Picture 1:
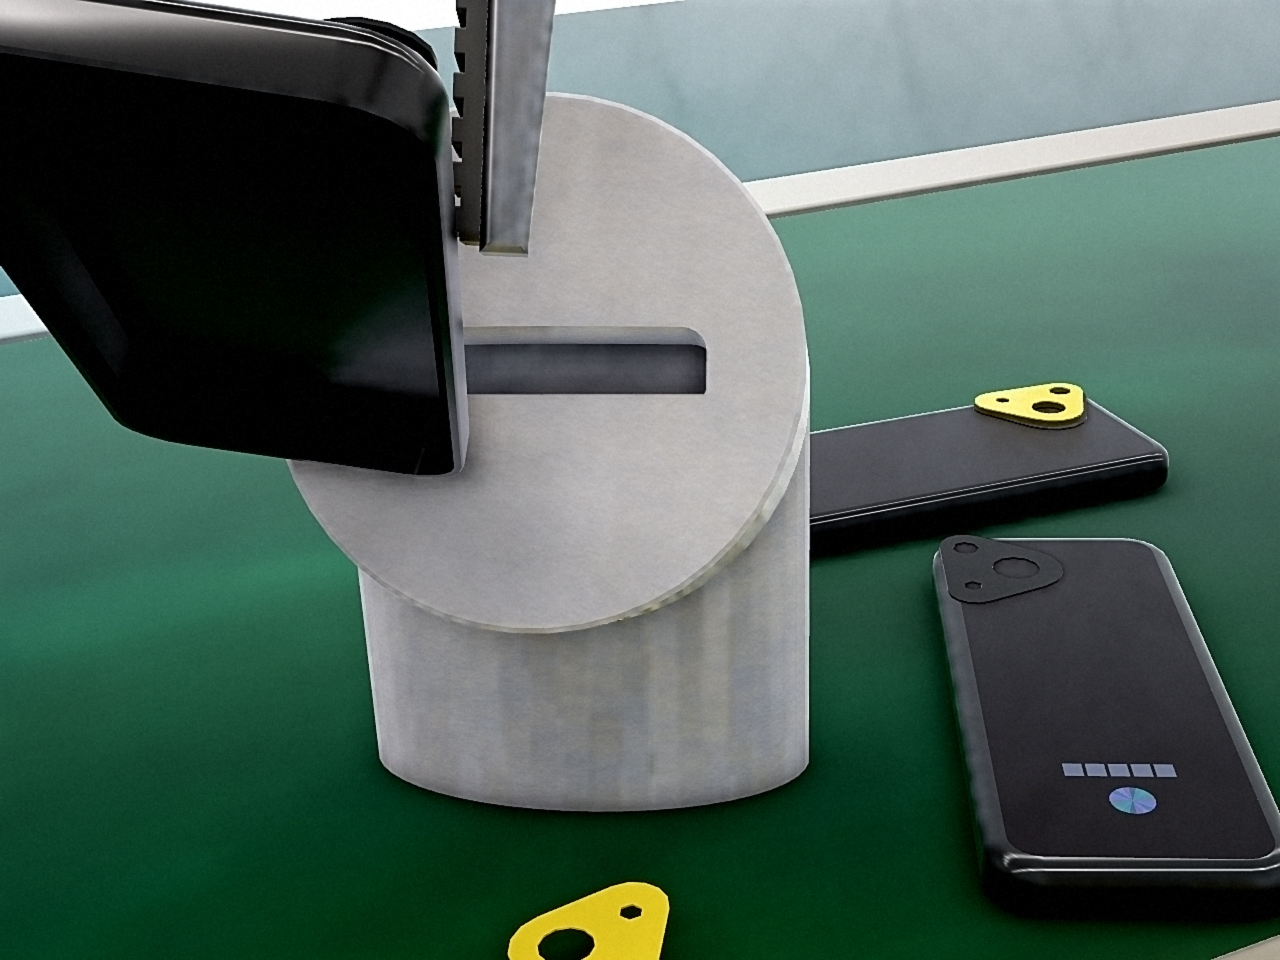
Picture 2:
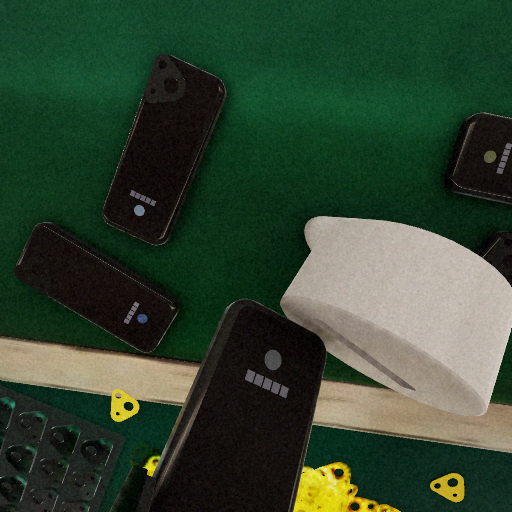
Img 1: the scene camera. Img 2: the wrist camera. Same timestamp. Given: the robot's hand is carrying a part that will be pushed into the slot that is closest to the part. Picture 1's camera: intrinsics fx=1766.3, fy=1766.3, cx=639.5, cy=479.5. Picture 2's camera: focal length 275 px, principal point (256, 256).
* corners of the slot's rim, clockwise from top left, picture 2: (308, 318), (318, 318), (420, 392), (402, 386)
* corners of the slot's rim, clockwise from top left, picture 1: (363, 326), (706, 325), (706, 394), (362, 394)

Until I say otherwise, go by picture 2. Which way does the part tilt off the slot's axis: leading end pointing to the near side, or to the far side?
far side
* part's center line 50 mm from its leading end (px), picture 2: (239, 454)
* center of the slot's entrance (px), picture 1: (532, 360)
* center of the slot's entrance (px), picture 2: (362, 354)
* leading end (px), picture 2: (282, 317)
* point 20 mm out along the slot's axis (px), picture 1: (506, 342)

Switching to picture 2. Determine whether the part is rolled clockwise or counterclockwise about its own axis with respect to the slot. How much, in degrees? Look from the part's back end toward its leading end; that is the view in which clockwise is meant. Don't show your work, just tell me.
clockwise, 6°

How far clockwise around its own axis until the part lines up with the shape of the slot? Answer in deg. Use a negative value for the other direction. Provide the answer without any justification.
-6
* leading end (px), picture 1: (300, 435)
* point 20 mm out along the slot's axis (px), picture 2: (339, 402)
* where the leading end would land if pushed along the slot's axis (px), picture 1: (309, 437)
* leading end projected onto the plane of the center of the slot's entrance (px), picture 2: (288, 308)

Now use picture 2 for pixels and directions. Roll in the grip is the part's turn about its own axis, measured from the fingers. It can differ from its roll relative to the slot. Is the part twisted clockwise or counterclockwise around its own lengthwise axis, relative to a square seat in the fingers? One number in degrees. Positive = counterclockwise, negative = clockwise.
-6

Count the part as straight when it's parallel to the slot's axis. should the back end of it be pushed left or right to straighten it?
left

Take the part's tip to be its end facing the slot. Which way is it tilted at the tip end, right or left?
left
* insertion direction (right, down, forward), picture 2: [0.55, -0.77, 0.32]
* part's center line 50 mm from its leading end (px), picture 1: (252, 312)

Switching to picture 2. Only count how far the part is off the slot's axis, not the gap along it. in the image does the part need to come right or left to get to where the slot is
right

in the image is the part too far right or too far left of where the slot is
too far left

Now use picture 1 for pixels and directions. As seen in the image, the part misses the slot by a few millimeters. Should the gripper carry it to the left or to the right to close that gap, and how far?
To the right, 32 mm

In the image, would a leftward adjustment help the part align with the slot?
No

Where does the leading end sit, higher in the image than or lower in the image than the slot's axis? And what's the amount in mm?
lower, 11 mm
